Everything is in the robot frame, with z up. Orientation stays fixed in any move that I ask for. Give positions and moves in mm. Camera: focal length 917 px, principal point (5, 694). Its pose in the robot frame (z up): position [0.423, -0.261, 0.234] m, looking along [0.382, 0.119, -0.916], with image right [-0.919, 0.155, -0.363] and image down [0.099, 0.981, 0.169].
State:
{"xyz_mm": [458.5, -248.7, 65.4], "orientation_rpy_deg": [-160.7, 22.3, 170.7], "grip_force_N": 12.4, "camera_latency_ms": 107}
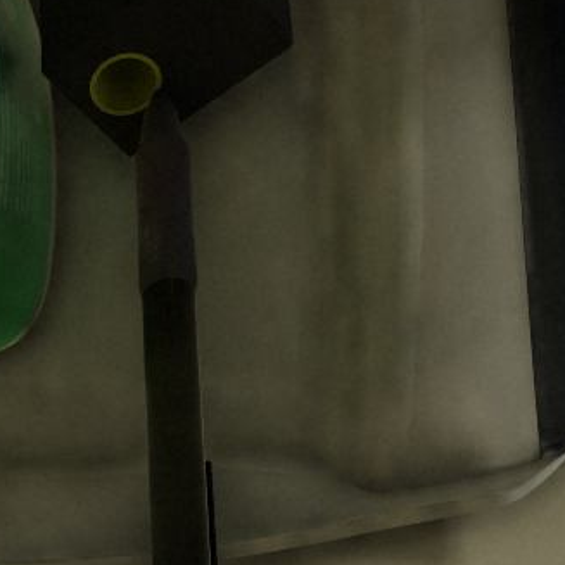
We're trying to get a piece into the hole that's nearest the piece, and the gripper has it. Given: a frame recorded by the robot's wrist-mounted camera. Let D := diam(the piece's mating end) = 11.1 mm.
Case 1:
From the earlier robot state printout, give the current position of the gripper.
[458.5, -248.7, 65.4]
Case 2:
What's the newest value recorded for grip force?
12.4 N
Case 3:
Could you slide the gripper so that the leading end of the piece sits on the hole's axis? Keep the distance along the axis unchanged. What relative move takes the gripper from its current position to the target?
[6.1, -1.1, 2.9]
